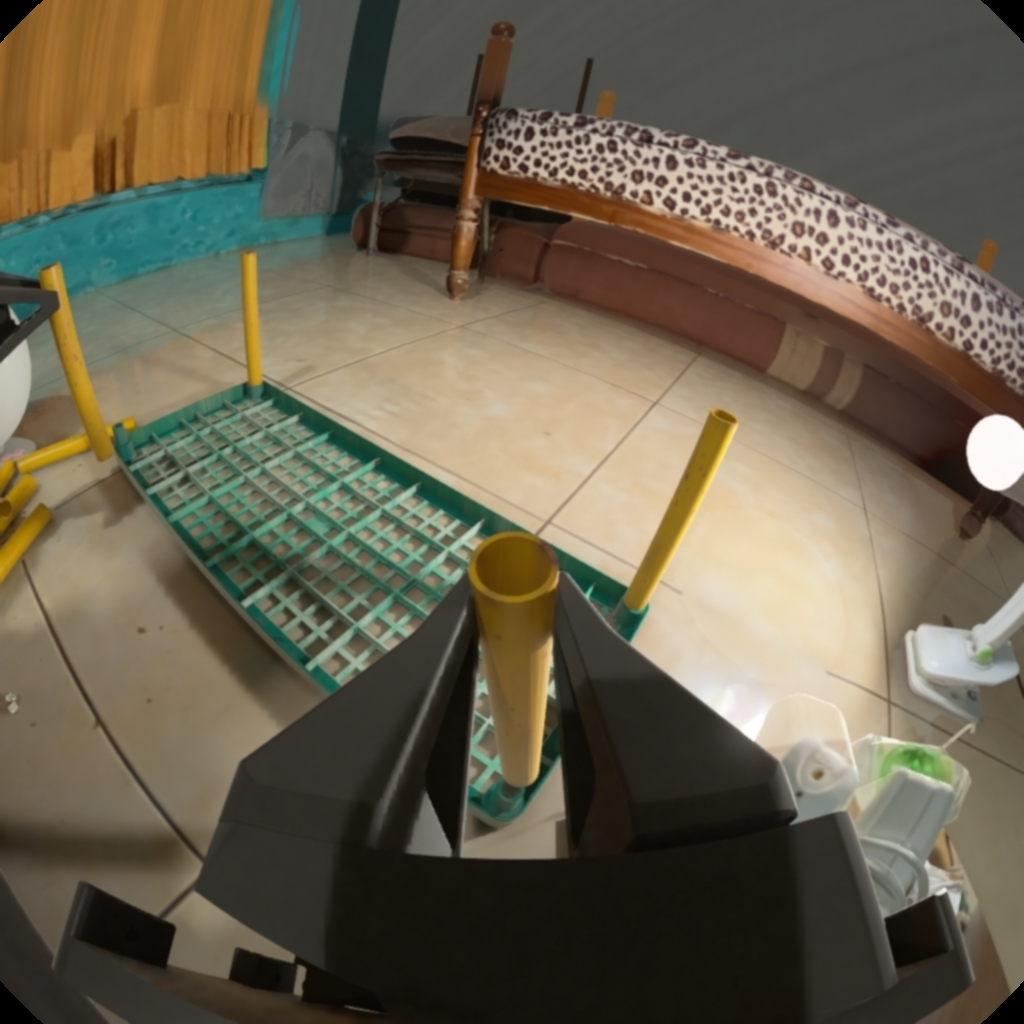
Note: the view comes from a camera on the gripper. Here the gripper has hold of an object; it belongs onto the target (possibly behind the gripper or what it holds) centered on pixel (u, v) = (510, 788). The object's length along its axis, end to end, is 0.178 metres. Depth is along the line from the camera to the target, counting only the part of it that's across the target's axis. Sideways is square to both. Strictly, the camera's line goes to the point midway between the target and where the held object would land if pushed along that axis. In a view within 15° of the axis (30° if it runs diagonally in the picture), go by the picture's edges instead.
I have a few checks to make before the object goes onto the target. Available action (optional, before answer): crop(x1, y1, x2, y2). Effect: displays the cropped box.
crop(470, 710, 590, 830)
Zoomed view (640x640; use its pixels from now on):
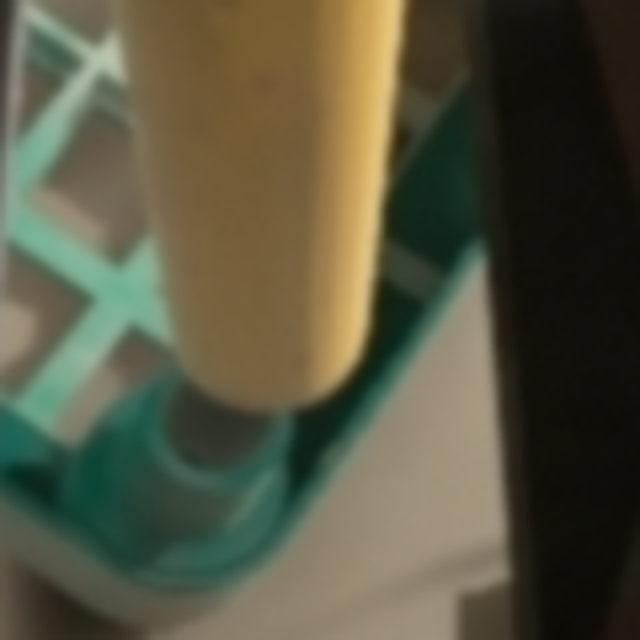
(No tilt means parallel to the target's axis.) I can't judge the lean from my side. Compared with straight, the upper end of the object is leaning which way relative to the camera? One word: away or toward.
toward
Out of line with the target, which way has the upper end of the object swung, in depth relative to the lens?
Toward the lens
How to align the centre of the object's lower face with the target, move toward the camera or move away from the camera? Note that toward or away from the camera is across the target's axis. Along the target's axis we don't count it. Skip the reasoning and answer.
Toward
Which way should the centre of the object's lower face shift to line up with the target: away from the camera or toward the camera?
Toward
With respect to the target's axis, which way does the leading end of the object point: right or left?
Right
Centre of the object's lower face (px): (266, 320)
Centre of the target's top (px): (217, 420)
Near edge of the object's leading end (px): (219, 401)
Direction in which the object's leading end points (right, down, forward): [0.02, 0.71, 0.71]
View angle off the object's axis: 14°
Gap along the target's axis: 11 mm
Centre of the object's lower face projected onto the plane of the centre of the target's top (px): (245, 355)
